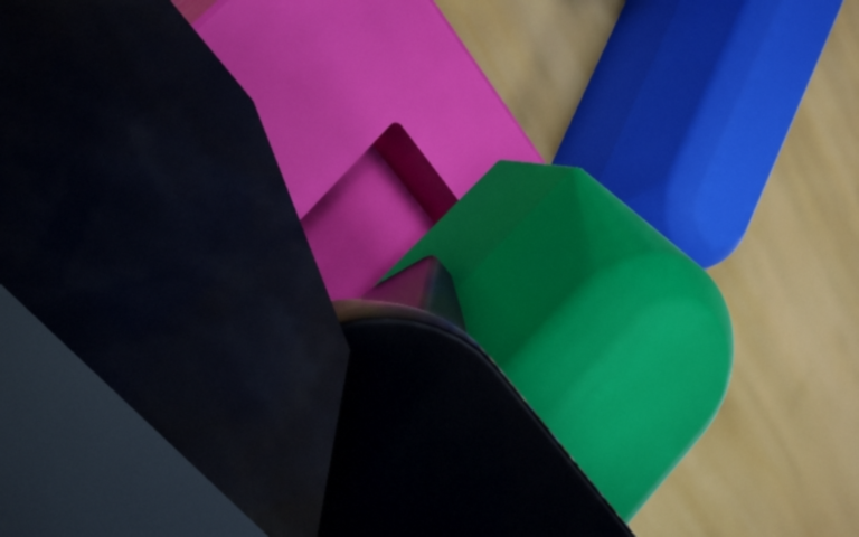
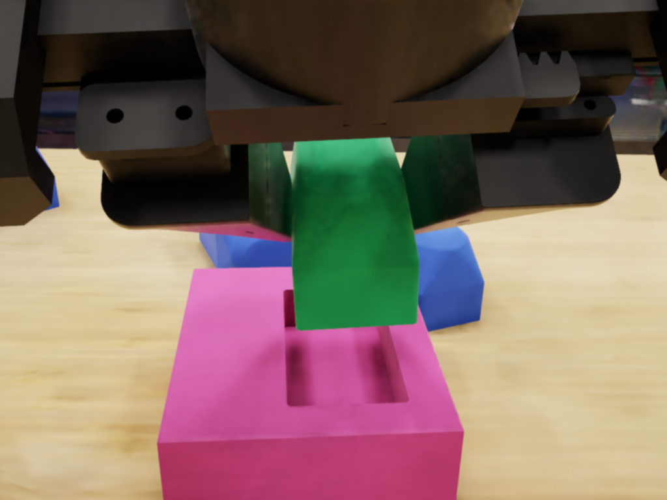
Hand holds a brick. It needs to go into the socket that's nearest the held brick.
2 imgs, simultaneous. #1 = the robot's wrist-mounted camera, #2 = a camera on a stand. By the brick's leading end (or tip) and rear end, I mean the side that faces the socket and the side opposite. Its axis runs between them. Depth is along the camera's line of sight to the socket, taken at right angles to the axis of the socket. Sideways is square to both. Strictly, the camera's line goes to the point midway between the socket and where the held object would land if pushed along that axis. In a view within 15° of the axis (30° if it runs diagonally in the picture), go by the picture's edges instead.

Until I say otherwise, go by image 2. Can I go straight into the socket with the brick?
Not yet. Tilt the brick's rear end 2.4° right and 4.9° farther from the camera, pivoting on its leading end. Shift the brick 2.2 mm left and 2.5 mm farther from the camera. Then slide it straight in.
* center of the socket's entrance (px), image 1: (327, 331)
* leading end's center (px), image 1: (414, 389)
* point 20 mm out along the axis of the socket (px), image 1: (388, 355)
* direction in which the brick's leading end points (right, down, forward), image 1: [-0.46, -0.15, 0.88]
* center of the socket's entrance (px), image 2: (338, 339)
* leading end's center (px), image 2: (347, 263)
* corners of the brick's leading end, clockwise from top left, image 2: (293, 216), (387, 211), (418, 324), (296, 331)
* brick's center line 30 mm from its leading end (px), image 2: (346, 171)
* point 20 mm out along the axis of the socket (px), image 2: (339, 283)
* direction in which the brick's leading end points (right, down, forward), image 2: [0.03, 0.86, 0.51]
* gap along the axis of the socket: 28.1 mm
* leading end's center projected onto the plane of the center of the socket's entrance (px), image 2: (345, 343)
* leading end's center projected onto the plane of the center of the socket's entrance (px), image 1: (323, 351)

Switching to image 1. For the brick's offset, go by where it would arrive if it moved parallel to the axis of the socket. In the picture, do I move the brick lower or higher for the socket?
Move it higher in the picture.
